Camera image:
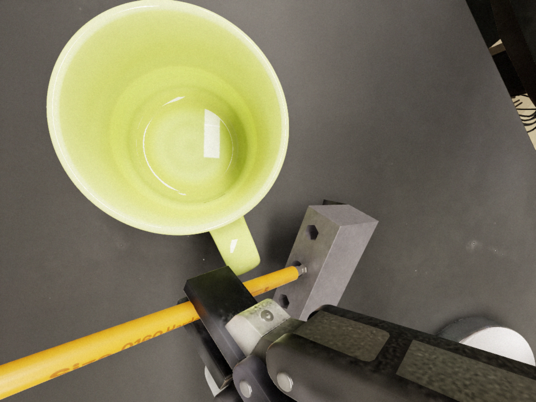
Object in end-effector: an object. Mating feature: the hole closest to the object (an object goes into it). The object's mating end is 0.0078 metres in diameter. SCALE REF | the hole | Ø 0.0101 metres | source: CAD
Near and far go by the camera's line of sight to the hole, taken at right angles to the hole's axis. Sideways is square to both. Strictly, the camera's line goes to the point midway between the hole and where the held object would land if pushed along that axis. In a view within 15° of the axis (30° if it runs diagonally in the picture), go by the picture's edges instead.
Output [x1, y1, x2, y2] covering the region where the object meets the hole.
[250, 220, 350, 320]
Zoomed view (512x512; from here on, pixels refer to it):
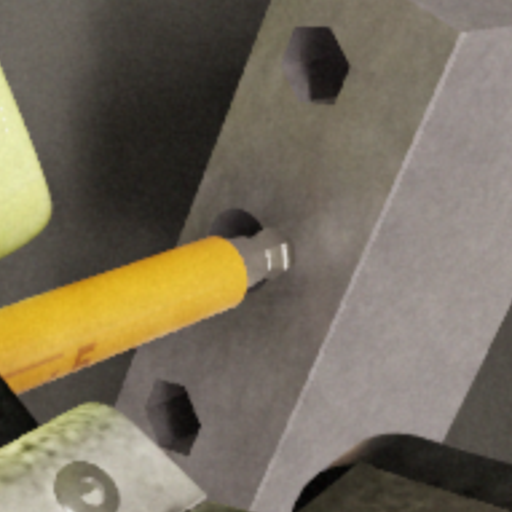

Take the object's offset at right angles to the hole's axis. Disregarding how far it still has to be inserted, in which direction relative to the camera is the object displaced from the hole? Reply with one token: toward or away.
toward

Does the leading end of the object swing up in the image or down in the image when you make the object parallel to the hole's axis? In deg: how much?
Down, 3.0°

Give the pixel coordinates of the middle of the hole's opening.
(239, 250)

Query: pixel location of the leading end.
(282, 248)

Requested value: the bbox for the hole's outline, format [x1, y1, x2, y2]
[208, 208, 271, 293]

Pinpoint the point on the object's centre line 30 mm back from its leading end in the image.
(98, 317)

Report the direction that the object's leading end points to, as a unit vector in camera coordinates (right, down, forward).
[0.72, -0.05, 0.70]

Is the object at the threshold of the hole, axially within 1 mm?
Yes

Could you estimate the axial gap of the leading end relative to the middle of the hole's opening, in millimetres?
0.5 mm

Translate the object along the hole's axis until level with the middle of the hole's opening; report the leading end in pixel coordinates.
(285, 247)

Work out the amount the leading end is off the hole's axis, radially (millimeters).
7.2 mm
